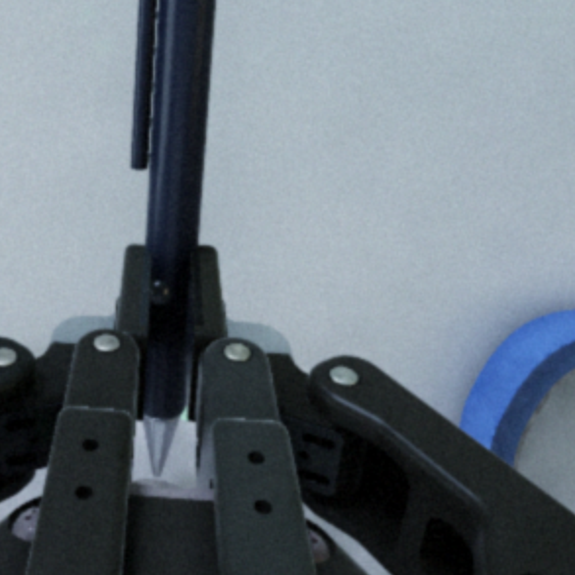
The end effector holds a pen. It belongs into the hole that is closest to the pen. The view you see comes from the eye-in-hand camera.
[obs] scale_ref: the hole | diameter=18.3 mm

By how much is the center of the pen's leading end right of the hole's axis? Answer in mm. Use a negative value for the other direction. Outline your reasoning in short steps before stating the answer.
Leading end at [156, 475], hole at [156, 497]
Gap along the axis ≈ 4.3 mm
Pushed straight in, it lands at [155, 491]
Its miss has a component of 2.1 px left
Scale that way ≈ 3.99 px/mm
Offset = 2.1 / 3.99 = 0.5 mm
Answer: -0.5
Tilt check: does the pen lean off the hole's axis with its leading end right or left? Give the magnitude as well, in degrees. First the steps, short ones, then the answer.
Leading end at [156, 475]
50 mm back along its center line: [168, 294]
If it were straight, that would be at [178, 283]
The difference has a component of 8.2 px left
At about 4.13 px/mm, that's 8.2 / 4.13 = 2.0 mm
Its rear end leans asin(2.0 / 50) = 2° that way, so its leading end points right
Answer: Right, 2°
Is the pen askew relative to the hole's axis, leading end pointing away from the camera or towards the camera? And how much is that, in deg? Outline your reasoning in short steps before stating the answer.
If it were straight, the pen would be seen about 62° from end-on
It's seen about 53° from end-on
Its rear end leans 62 - 53 = 9° towards the camera, so its leading end points away from the camera
Answer: Away, 9°
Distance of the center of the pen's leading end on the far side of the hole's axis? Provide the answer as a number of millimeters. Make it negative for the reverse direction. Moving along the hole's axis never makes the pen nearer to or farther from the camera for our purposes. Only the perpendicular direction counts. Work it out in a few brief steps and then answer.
Leading end at [156, 475], hole at [156, 497]
Gap along the axis ≈ 4.3 mm
Pushed straight in, it lands at [155, 491]
Its miss has a component of 5.8 px away from the camera
Scale that way ≈ 2.08 px/mm
Offset = 5.8 / 2.08 = 2.8 mm
Answer: 2.8
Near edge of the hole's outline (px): [154, 518]
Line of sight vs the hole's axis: 61°
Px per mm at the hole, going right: 4.0
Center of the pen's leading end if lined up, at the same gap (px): [158, 481]
